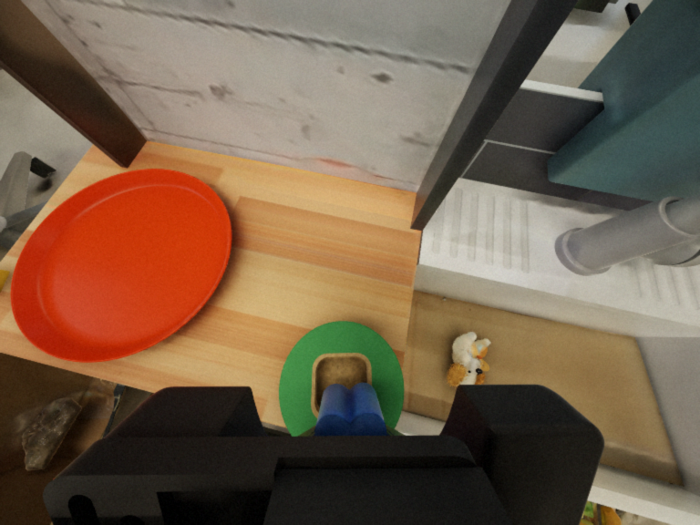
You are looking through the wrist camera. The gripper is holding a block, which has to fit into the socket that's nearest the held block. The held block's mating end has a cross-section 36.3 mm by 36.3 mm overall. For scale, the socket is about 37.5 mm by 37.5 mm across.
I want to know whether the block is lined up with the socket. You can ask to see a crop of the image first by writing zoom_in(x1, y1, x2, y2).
zoom_in(210, 305, 430, 525)
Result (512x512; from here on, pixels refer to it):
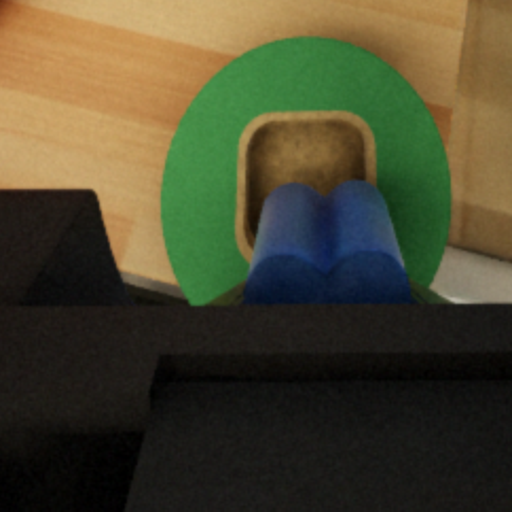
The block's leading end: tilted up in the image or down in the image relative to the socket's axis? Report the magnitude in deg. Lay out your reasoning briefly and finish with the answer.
Leading end at (325, 248)
20 mm back along its center line: (326, 290)
If it were straight, that would be at (327, 274)
The difference has a component of 16.0 px down in the image
At about 4.79 px/mm, that's 16.0 / 4.79 = 3.3 mm
Its tail end leans asin(3.3 / 20) = 9° that way, so its leading end points up in the image
So: up, 9 deg
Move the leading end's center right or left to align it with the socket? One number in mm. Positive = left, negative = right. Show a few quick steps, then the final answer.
Leading end at (325, 248), socket at (307, 187)
Gap along the axis ≈ 3.8 mm
Pushed straight in, it lands at (325, 244)
Its miss has a component of 18.4 px right
Scale that way ≈ 3.35 px/mm
Offset = 18.4 / 3.35 = 5.5 mm
So: +5.5
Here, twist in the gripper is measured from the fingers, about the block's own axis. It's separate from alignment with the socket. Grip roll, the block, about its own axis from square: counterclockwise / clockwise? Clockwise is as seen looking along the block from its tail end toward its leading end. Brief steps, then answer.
Across its leading end, its midline runs from (262, 250) to (388, 245)
Square in the fingers, that would run from (262, 249) to (388, 247)
So it's rolled about 2° counterclockwise
So: counterclockwise
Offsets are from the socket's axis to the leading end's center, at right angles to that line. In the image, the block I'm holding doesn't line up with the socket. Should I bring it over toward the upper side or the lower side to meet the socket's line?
upper
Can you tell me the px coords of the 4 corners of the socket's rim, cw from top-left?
(247, 120), (366, 118), (371, 258), (242, 261)
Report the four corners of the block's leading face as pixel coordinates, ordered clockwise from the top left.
(261, 182), (385, 178), (391, 316), (262, 321)
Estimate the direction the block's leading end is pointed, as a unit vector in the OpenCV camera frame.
[-0.01, 0.16, 0.99]
